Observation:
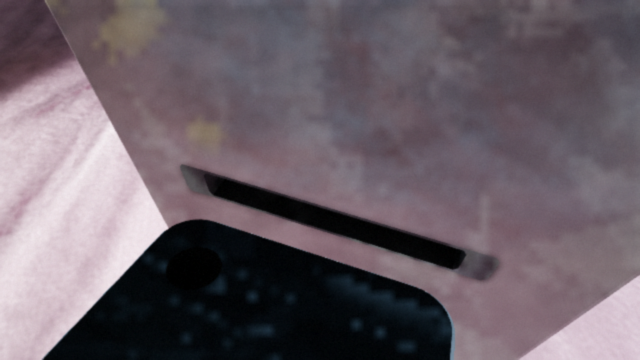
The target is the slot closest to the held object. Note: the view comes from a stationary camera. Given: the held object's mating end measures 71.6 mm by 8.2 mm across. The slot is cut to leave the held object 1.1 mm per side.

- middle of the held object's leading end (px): (308, 259)
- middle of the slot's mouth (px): (325, 219)
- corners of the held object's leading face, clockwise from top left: (197, 213), (436, 289), (427, 310), (200, 235)
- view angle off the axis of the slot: 58.6°
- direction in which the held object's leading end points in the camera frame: [0.32, -0.56, 0.76]
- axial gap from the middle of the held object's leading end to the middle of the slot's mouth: 13.9 mm
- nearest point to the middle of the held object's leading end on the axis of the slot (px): (307, 263)
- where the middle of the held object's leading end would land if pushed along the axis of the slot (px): (326, 215)
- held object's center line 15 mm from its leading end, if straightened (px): (284, 316)
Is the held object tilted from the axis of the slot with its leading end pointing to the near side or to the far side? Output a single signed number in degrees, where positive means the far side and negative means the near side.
13.6
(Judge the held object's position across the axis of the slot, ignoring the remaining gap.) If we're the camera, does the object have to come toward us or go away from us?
away from us
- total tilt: 13.8°
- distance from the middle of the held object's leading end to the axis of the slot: 2.2 mm
